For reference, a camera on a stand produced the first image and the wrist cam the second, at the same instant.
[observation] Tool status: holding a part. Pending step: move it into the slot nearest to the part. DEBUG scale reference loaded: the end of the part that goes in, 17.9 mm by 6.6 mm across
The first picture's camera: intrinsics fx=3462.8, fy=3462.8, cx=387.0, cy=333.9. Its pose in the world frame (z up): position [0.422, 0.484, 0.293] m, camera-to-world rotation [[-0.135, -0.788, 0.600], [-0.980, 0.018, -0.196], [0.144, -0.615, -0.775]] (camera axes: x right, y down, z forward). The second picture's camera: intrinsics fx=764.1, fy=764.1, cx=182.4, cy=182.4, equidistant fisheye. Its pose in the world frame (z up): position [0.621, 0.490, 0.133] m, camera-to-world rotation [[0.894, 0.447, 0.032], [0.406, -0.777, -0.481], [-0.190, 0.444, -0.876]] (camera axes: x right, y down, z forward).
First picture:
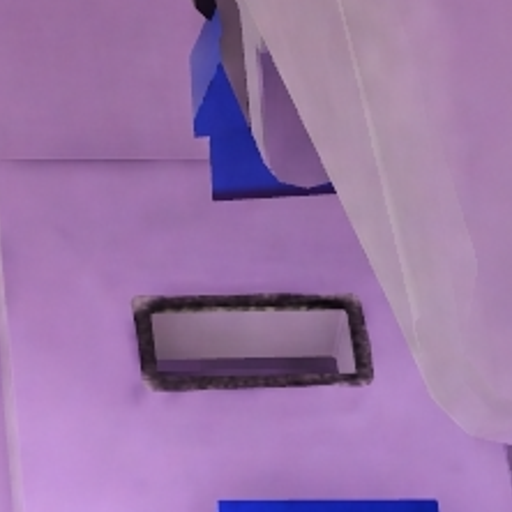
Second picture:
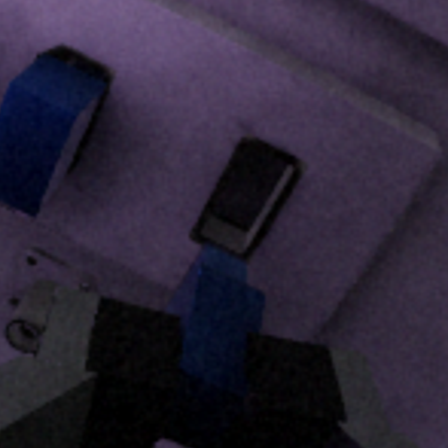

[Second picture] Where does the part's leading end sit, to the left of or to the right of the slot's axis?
Left
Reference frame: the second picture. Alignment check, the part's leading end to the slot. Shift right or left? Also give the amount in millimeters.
3.5 mm right
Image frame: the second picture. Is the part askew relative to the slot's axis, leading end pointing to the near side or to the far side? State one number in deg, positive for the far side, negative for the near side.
+6
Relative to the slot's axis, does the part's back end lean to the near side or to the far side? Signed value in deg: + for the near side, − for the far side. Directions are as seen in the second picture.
+6
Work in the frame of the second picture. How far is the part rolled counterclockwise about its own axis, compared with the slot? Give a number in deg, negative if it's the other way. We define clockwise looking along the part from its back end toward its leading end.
-3
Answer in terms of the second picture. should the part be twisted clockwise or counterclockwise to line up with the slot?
counterclockwise
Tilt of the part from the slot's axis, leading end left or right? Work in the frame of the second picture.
Left
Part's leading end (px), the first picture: (304, 174)
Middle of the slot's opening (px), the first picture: (253, 340)
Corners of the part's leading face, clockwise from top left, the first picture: (209, 157), (395, 145), (400, 191), (212, 203)
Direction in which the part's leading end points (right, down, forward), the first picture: [0.01, 0.69, 0.72]
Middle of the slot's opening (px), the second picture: (245, 203)
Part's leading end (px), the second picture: (195, 297)
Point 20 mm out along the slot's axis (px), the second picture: (230, 264)
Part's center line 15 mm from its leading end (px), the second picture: (194, 359)
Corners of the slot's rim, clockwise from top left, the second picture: (249, 144), (296, 168), (242, 257), (198, 235)
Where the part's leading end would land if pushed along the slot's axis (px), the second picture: (225, 199)
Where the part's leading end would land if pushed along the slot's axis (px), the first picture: (267, 366)
